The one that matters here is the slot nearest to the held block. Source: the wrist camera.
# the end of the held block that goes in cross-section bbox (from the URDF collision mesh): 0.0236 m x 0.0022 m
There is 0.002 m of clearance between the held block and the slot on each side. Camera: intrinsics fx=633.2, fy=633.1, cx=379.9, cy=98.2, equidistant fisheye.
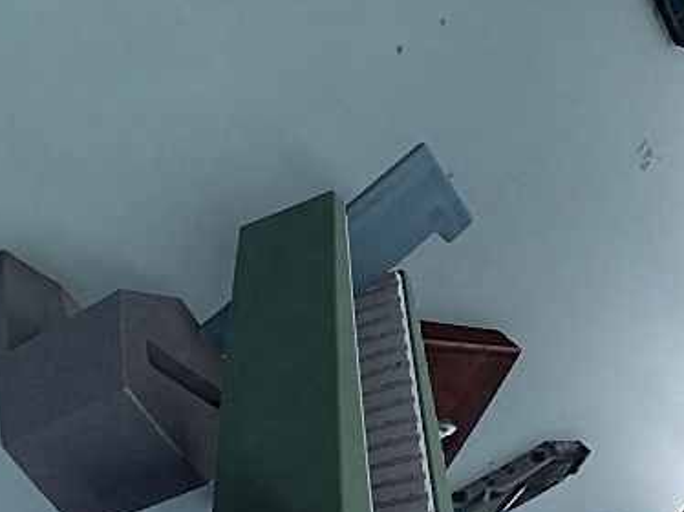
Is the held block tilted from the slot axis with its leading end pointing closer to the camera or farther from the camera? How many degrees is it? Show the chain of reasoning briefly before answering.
If it were straight, the held block would be seen about 67° from end-on
It's seen about 74° from end-on
Its tail end leans 74 - 67 = 7° farther from the camera, so its leading end points closer to the camera
Answer: closer, 7°
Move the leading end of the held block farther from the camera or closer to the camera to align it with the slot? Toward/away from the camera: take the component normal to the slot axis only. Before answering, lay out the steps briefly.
Leading end at x=226, y=356, slot at x=191, y=381
Gap along the axis ≈ 1.3 mm
Pushed straight in, it lands at x=221, y=358
Its miss has a component of 37.2 px farther from the camera
Scale that way ≈ 1.96 px/mm
Offset = 37.2 / 1.96 = 19.0 mm
Answer: closer
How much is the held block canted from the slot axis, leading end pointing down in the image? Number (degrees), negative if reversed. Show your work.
Leading end at x=226, y=356
50 mm back along its center line: x=399, y=223
If it were straight, that would be at x=418, y=251
The difference has a component of 34.5 px up in the image
At about 4.54 px/mm, that's 34.5 / 4.54 = 7.6 mm
Its tail end leans asin(7.6 / 50) = 9° that way, so its leading end points down in the image
Answer: 9
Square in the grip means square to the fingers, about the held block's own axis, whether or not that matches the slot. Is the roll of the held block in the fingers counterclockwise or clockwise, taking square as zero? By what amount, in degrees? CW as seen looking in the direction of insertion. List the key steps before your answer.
Across its leading end, its midline runs from x=194, y=332 to x=254, y=378
Square in the fingers, that would run from x=195, y=334 to x=253, y=376
So it's rolled about 4° clockwise
Answer: clockwise, 4°
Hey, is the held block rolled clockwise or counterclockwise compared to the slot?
clockwise
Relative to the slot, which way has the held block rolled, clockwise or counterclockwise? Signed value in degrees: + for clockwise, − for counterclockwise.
3
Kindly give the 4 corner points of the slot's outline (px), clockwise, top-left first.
x=145, y=337, x=229, y=395, x=233, y=418, x=147, y=363
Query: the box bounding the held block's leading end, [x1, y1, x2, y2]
[193, 328, 256, 381]
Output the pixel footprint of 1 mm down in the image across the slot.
5.0
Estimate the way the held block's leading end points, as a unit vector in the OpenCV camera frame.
[-0.78, 0.61, -0.16]
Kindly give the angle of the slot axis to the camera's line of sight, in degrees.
63°
